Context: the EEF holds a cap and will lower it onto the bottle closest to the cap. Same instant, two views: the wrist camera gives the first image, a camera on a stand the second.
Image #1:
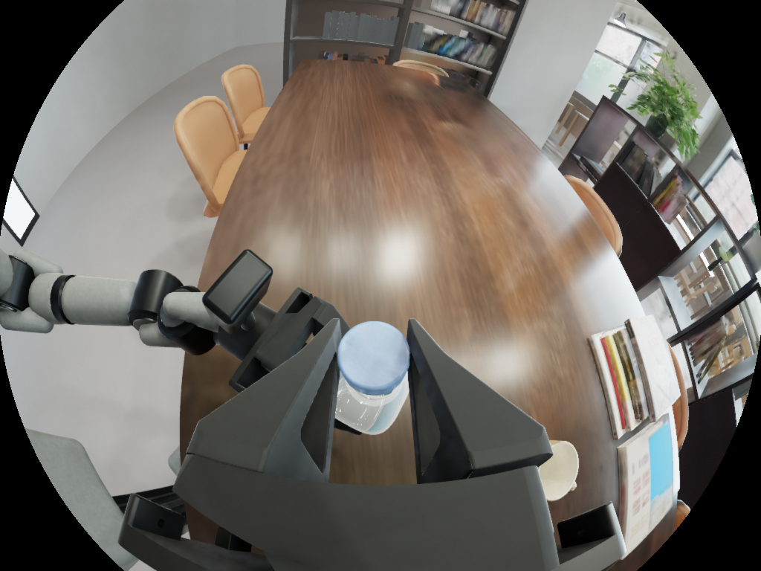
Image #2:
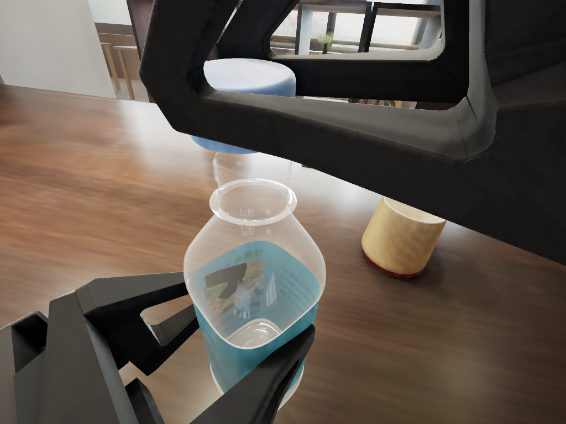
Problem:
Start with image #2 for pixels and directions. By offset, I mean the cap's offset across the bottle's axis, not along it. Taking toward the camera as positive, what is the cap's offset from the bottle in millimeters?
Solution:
3.0 mm

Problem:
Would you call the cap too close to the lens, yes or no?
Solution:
Yes

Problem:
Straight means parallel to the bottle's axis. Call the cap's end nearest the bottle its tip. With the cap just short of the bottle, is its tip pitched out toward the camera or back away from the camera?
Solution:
Back away from the camera

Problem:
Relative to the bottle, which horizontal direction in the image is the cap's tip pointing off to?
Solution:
Right

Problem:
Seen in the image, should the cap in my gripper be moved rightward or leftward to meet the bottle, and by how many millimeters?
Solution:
Rightward, 3.2 mm

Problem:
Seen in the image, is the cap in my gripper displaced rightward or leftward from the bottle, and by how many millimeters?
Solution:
Leftward, 3.2 mm
